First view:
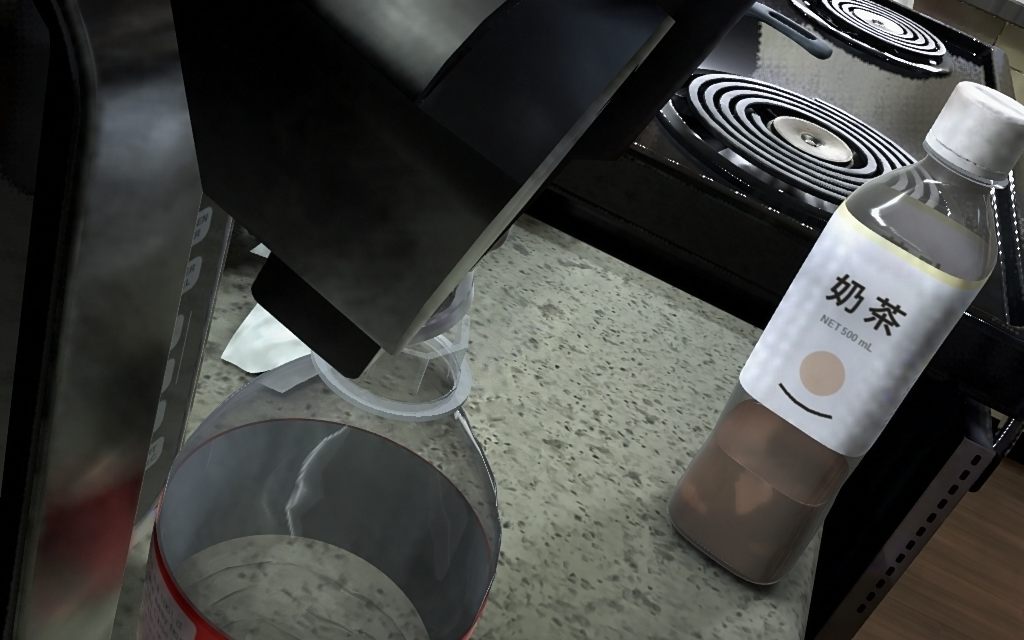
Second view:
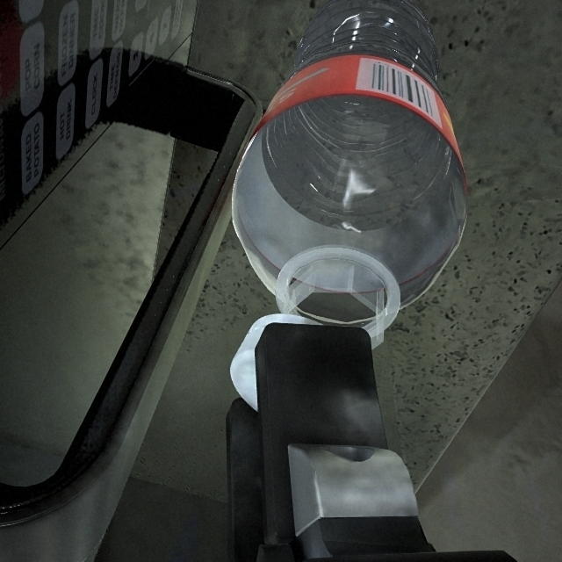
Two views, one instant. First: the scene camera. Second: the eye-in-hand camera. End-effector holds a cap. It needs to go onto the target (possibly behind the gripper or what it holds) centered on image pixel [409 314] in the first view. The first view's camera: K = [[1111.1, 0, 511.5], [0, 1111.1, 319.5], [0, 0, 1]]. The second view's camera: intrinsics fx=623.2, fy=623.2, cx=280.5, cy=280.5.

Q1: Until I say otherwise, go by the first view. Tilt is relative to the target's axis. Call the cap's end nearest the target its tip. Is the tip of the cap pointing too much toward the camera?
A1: No
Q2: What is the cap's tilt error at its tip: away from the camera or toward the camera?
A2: The tip is off by 11° away from the camera.
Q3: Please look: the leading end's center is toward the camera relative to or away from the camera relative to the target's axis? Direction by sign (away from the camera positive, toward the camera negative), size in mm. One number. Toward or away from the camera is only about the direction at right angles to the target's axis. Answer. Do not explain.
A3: -4
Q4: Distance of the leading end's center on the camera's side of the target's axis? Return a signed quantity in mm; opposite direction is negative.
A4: +4
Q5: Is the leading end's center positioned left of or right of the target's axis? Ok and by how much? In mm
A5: 5 mm left
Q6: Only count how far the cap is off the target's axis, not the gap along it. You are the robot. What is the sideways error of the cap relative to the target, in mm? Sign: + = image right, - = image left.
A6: -5 mm
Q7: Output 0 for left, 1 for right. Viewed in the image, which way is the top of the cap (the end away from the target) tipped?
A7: 0
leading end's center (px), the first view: (388, 291)
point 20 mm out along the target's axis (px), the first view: (443, 217)
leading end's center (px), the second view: (309, 357)
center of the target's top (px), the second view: (333, 326)
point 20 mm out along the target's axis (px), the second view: (324, 394)
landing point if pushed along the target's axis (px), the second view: (312, 338)
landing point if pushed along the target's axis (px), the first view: (379, 319)
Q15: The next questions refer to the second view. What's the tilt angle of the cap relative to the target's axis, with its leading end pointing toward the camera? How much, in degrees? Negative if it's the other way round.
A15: +12
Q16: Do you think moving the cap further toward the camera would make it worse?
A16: No
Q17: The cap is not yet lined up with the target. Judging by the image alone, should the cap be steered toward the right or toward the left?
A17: Toward the right
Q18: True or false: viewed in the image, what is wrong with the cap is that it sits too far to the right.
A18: False
